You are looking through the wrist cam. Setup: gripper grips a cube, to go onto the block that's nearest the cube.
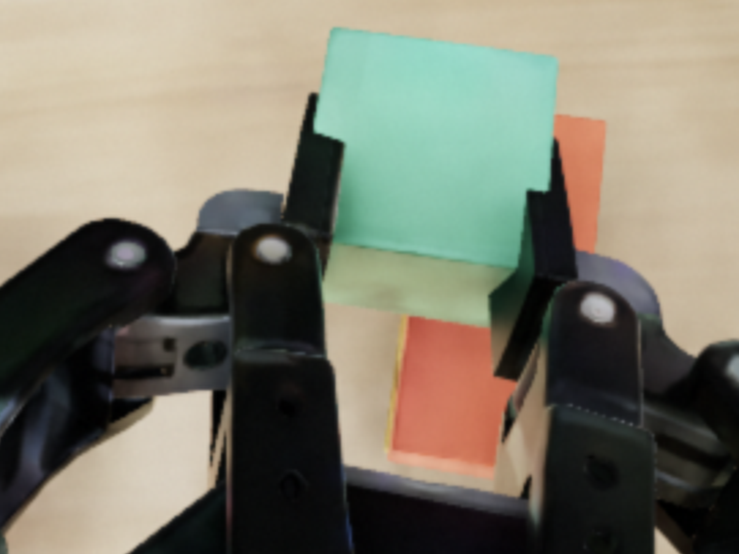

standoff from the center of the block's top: 27 mm

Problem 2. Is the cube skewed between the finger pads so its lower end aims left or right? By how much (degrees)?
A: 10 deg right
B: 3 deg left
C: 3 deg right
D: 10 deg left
C
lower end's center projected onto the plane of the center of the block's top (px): [399, 257]
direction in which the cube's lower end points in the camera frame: [-0.01, 0.36, 0.93]
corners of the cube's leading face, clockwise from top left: [321, 120], [510, 148], [494, 330], [292, 298]
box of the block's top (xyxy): [390, 96, 608, 482]
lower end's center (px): [404, 221]
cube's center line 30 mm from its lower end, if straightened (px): [412, 168]

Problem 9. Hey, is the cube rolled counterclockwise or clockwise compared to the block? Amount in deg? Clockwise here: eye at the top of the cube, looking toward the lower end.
counterclockwise, 1 deg
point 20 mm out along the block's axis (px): [518, 252]

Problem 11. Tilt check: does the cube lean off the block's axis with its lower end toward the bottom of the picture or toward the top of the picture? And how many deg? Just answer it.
down, 1 deg

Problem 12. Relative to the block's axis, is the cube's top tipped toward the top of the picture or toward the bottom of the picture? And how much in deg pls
up, 1 deg
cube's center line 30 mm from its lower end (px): [424, 164]
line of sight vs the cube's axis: 19 deg

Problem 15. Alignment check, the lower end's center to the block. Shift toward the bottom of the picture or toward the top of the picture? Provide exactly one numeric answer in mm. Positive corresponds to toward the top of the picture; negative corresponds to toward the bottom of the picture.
-5

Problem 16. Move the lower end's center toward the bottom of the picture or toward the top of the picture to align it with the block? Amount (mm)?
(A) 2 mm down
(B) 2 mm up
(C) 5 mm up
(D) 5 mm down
D
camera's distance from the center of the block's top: 22.4 cm
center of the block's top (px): [504, 276]

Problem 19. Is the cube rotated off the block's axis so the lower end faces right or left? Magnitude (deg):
left, 4 deg

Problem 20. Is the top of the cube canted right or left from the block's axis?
right

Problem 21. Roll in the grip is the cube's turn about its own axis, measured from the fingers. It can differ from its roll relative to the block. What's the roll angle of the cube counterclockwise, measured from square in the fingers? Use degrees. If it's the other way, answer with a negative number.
1
